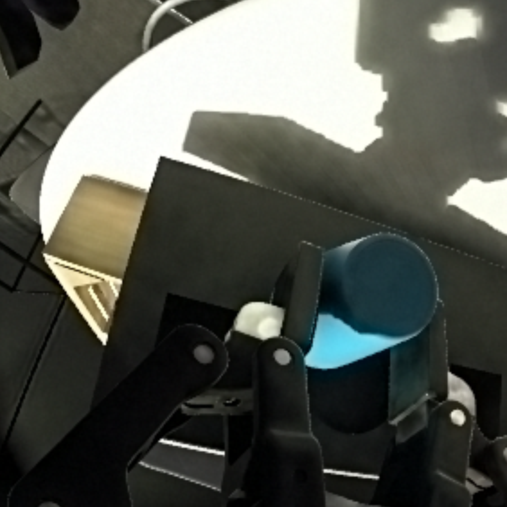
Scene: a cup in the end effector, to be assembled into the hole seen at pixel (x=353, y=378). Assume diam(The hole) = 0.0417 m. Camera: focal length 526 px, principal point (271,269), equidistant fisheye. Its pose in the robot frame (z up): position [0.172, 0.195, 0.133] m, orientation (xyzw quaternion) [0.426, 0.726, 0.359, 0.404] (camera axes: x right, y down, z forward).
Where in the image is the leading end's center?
(323,312)
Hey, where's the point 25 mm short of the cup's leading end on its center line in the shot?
(351,302)
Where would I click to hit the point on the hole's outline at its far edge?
(394,356)
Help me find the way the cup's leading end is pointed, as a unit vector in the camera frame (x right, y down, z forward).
[-0.26, 0.21, 0.94]
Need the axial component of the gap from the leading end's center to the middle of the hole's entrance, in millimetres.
6.3
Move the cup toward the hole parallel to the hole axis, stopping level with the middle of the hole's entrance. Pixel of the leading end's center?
(316,317)
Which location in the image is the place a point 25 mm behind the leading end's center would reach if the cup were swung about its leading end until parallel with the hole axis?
(354,292)
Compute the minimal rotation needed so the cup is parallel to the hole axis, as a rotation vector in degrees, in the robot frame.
[0, -8, 0]
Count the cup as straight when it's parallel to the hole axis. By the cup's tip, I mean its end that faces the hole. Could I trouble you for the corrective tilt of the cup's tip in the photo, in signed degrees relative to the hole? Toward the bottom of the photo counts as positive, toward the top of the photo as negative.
+5°
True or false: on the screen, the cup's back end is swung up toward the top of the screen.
False
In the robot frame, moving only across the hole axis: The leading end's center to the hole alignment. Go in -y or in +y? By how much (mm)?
20.5 mm +y
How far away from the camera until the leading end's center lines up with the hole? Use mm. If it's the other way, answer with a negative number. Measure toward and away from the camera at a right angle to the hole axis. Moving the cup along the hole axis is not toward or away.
3.0
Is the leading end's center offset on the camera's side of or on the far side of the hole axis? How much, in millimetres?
3.0 mm to the camera's side
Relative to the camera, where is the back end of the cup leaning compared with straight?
Toward the camera
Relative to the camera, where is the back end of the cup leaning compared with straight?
Toward the camera
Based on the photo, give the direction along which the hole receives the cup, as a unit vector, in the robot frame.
[1.00, 0.00, 0.00]
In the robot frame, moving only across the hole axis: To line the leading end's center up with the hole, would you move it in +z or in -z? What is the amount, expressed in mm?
17.6 mm +z
